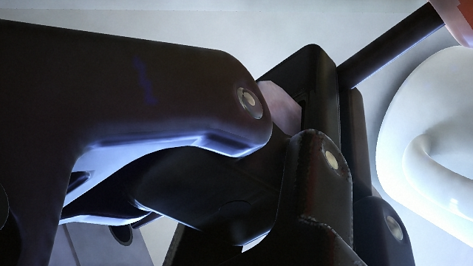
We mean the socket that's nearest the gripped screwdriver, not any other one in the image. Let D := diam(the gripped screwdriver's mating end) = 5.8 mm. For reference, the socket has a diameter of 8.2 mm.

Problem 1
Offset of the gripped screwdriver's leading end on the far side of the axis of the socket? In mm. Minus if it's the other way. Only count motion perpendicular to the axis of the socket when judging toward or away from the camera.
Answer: 3.6
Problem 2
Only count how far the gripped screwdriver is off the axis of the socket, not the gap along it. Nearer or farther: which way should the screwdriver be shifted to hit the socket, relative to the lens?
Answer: Nearer
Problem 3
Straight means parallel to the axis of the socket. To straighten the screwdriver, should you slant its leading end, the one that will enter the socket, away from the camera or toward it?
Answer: toward
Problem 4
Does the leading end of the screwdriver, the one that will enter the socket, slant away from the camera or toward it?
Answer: away
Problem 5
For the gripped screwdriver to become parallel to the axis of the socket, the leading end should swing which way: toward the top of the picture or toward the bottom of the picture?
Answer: Up
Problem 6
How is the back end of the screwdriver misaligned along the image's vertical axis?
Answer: Tilted up
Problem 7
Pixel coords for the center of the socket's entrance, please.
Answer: (120, 227)
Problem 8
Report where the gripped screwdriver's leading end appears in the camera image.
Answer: (133, 225)
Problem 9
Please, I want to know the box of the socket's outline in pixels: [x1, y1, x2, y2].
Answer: [109, 212, 130, 242]
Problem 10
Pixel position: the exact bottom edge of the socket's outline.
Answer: (127, 242)
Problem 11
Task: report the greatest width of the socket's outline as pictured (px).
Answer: 33 px
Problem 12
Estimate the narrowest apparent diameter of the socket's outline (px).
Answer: 17 px
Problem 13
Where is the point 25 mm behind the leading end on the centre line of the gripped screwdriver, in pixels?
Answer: (205, 174)
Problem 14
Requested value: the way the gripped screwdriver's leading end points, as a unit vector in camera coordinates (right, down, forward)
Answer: [-0.76, 0.55, 0.35]
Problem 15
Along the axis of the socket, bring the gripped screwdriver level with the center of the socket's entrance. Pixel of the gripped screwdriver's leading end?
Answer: (128, 228)
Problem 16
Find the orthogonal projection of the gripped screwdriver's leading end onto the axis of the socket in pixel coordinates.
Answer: (125, 224)
